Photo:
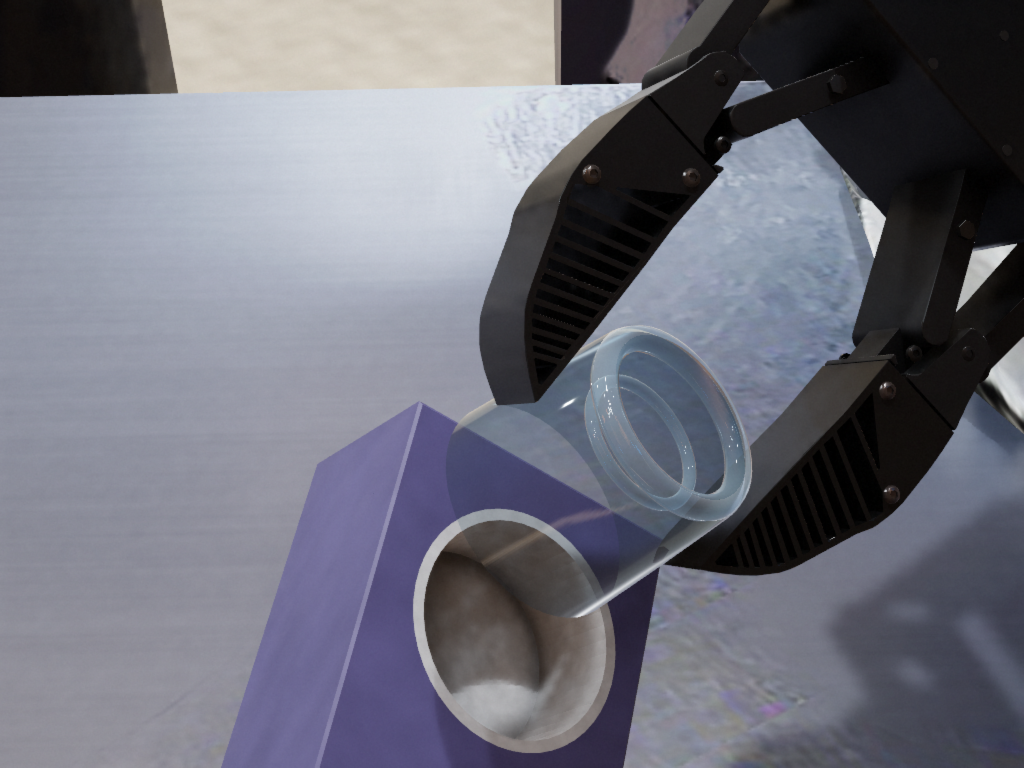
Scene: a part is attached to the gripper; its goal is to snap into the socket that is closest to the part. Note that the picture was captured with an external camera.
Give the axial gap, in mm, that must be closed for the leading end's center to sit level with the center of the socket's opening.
28.3 mm

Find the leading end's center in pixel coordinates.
(535,508)

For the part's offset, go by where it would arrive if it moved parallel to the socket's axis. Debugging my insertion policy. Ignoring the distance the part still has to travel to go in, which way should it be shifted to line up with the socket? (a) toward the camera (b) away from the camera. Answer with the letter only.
b

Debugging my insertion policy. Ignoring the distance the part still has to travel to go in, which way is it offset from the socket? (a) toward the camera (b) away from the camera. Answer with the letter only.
a

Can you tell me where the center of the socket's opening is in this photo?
(518,628)

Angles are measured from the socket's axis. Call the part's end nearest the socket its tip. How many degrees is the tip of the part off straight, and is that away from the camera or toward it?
11°, toward the camera

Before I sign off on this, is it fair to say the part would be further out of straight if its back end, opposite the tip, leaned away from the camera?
Yes

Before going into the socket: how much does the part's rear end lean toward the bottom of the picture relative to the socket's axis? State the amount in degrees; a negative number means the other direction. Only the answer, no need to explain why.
-6

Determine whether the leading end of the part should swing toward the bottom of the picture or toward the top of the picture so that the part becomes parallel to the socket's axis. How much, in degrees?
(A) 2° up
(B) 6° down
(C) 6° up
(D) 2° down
C

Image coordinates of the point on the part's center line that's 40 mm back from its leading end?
(668,423)

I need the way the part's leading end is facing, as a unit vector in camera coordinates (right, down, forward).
[-0.66, 0.47, 0.59]

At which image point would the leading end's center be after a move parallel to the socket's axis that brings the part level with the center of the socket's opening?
(461,544)
